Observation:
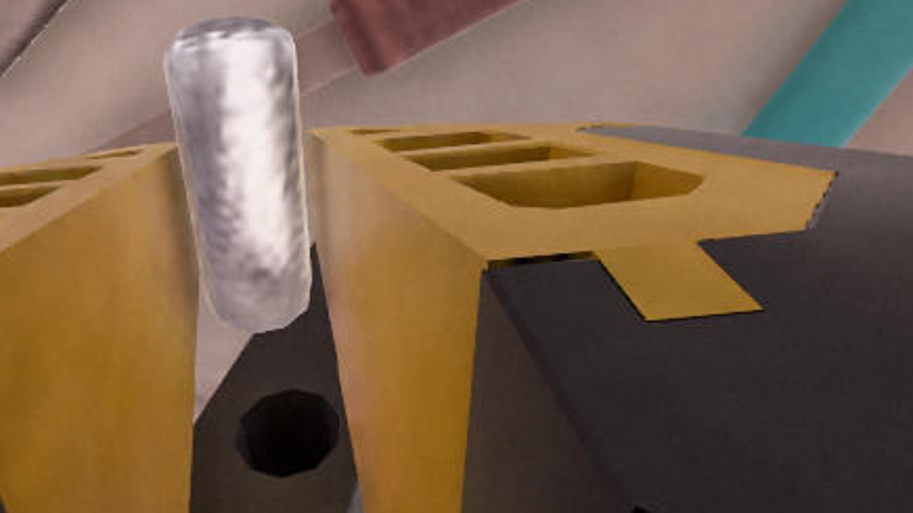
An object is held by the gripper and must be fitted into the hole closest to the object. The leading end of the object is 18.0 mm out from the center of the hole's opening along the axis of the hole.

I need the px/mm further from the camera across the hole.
5.9
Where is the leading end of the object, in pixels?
(261, 304)
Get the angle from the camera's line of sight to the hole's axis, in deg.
41.7 deg
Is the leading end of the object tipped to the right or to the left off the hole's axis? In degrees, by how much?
left, 4.1 deg
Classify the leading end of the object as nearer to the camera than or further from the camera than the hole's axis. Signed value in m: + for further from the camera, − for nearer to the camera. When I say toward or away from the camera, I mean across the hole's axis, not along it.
+0.0052
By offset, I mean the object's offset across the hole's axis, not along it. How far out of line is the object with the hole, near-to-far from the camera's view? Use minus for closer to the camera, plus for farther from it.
+5.2 mm
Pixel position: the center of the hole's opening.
(287, 430)
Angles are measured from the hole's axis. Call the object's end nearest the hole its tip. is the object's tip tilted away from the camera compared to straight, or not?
yes
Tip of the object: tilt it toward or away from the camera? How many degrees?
Toward, 4.4°
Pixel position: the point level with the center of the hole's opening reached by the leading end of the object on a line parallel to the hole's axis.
(282, 401)
